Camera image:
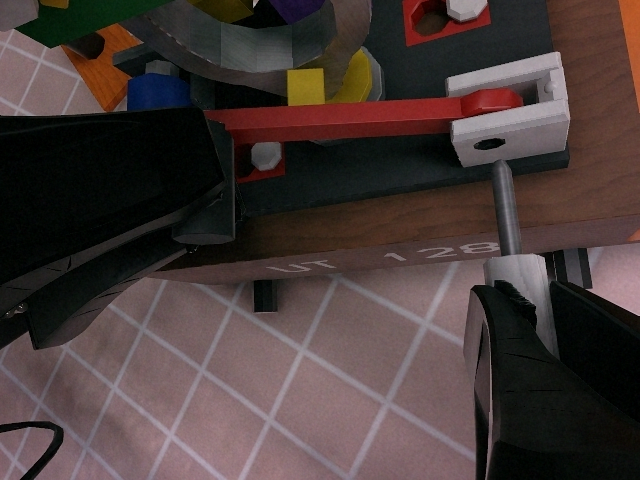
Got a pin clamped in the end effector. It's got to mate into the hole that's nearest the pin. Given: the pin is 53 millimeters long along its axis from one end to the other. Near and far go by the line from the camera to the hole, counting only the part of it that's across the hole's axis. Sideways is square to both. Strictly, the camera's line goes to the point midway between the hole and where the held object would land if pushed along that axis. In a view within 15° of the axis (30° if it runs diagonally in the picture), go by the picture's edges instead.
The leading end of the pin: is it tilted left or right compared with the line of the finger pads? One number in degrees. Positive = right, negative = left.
0

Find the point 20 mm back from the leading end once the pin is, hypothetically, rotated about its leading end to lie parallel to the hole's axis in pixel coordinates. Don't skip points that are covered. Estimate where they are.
(508, 237)

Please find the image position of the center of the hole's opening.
(489, 144)

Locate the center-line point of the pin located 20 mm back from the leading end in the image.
(509, 235)

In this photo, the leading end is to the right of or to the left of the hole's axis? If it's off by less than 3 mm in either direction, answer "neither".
neither

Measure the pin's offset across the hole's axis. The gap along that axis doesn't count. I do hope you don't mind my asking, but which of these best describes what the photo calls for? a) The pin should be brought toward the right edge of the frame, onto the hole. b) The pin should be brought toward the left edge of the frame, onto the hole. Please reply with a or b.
b

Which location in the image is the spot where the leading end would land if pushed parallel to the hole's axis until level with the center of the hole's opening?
(496, 139)

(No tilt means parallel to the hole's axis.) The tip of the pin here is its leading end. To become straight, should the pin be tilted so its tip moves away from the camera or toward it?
It should be tilted so its tip moves toward the camera.

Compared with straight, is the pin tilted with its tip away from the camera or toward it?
It's tilted with its tip away from the camera.

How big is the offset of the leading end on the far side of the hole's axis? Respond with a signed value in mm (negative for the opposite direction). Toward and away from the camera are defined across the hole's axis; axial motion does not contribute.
-3

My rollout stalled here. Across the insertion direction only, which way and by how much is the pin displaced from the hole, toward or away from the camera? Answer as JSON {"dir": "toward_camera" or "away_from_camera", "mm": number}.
{"dir": "toward_camera", "mm": 3}

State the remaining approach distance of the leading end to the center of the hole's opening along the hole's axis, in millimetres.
6 mm

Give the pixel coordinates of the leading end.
(499, 160)

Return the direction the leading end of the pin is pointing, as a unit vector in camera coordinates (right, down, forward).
[-0.03, -0.97, 0.26]
